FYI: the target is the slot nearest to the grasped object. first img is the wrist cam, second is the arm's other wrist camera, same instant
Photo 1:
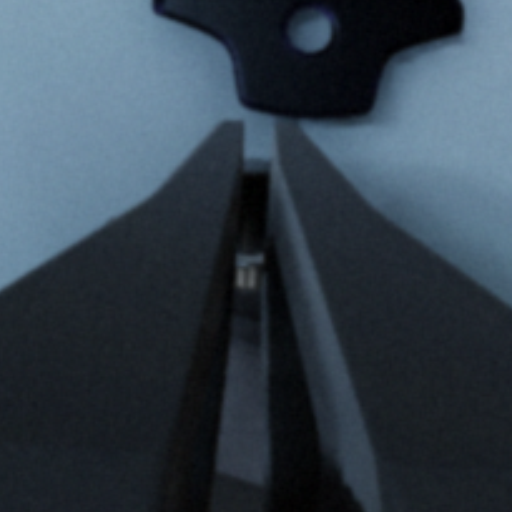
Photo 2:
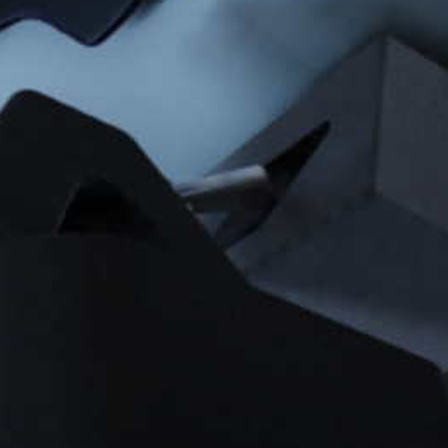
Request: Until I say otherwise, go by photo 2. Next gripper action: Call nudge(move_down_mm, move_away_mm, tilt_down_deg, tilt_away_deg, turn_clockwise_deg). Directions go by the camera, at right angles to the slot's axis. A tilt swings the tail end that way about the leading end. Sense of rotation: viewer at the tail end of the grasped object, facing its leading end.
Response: nudge(-7.4, -0.3, 2, -2, 0)
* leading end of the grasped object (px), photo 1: [244, 320]
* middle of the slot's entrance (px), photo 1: [289, 310]
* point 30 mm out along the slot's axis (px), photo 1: [307, 119]
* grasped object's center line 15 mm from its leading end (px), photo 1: [250, 226]
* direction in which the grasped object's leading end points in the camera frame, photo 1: [-0.04, 0.82, 0.57]
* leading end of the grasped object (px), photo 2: [223, 253]
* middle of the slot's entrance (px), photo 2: [260, 197]
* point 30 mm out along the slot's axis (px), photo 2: [24, 72]
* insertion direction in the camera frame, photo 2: [0.84, 0.46, 0.29]
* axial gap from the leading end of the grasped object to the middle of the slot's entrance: 0.7 mm
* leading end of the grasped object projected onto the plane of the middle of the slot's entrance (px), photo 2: [229, 256]
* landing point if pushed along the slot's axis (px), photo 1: [243, 324]
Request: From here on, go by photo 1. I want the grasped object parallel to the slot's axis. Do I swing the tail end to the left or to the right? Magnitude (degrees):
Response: 0°
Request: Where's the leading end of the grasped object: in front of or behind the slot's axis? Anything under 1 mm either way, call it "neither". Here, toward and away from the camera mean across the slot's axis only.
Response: in front
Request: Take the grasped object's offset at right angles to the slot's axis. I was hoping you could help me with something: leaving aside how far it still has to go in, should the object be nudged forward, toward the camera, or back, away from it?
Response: back
